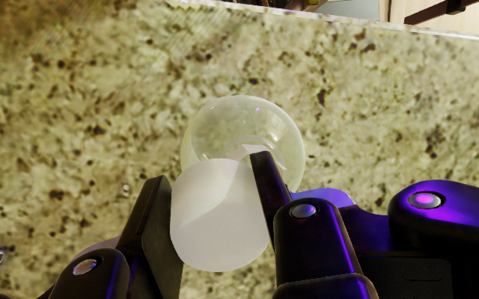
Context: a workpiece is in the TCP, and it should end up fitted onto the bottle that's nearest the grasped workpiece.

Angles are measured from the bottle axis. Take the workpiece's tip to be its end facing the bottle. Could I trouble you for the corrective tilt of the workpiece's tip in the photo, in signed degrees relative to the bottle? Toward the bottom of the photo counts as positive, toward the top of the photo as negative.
+26°
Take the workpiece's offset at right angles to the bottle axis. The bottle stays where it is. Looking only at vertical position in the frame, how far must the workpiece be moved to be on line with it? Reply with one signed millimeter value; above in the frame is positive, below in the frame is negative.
+0.9 mm
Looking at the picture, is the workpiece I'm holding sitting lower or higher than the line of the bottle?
lower
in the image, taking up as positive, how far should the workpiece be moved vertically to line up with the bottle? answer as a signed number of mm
+0.9 mm
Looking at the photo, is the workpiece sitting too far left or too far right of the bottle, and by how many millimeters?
Too far left, 14.3 mm
